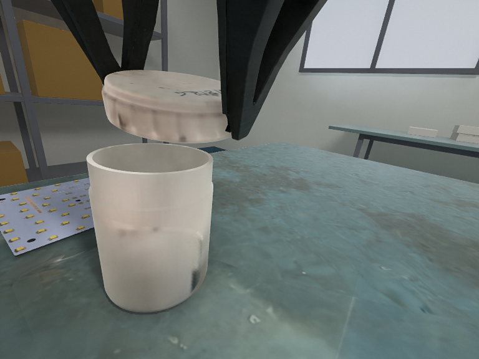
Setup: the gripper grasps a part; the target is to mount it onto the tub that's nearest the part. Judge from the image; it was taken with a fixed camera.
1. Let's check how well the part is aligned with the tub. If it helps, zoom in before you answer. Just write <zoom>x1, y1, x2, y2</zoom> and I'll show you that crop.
<zoom>20, 30, 280, 290</zoom>
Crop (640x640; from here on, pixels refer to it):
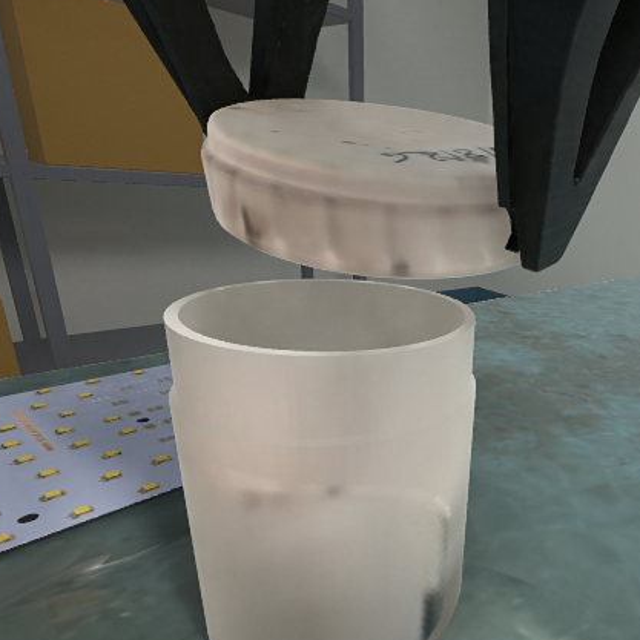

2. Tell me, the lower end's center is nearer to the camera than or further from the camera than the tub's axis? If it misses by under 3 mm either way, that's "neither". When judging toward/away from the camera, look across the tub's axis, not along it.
further

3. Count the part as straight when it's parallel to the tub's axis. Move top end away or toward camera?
away
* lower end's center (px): (395, 214)
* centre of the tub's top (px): (334, 308)
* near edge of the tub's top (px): (325, 356)
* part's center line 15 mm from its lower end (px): (395, 135)
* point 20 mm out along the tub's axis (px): (331, 198)
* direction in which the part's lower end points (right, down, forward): [-0.16, 0.83, 0.54]
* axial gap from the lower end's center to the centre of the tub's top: 17.2 mm
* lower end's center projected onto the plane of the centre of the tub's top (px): (394, 298)
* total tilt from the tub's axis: 13 degrees
